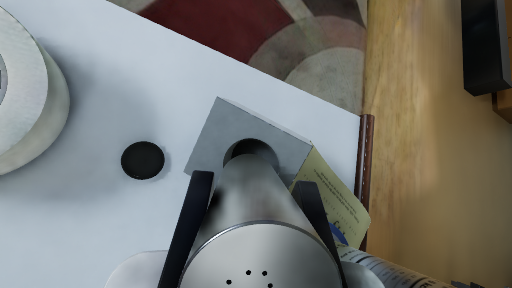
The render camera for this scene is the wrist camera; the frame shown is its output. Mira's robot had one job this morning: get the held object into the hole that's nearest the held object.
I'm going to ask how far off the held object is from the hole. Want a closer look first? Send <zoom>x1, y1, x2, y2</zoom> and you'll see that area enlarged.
<zoom>70, 8, 350, 288</zoom>
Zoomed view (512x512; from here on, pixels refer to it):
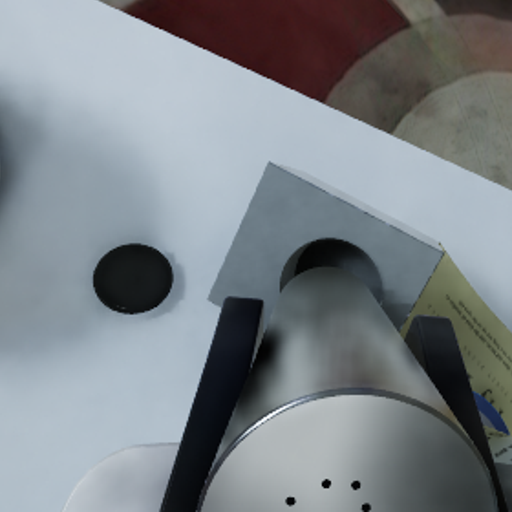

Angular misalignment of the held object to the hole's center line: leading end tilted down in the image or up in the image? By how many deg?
Down, 1°

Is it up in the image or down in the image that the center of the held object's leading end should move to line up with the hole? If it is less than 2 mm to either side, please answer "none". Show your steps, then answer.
Leading end at (325, 317), hole at (330, 290)
Gap along the axis ≈ 7.4 mm
Pushed straight in, it lands at (330, 310)
Its miss has a component of 19.9 px down in the image
Scale that way ≈ 3.0 px/mm
Offset = 19.9 / 3.0 = 6.6 mm
Answer: Up

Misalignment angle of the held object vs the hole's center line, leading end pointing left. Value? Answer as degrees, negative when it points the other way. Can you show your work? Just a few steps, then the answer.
Leading end at (325, 317)
50 mm back along its center line: (335, 400)
If it were straight, that would be at (266, 402)
The difference has a component of 67.2 px right
At about 5.52 px/mm, that's 67.2 / 5.52 = 12.2 mm
Its rear end leans asin(12.2 / 50) = 14° that way, so its leading end points left
Answer: 14

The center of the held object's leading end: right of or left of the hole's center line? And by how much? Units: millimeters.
Right, 0.2 mm

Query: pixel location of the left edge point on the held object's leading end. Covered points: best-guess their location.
(274, 318)

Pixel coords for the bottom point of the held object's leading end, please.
(326, 366)

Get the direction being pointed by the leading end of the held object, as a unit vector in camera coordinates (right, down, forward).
[-0.07, -0.11, 0.99]

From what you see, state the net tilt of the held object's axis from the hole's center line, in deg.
14°
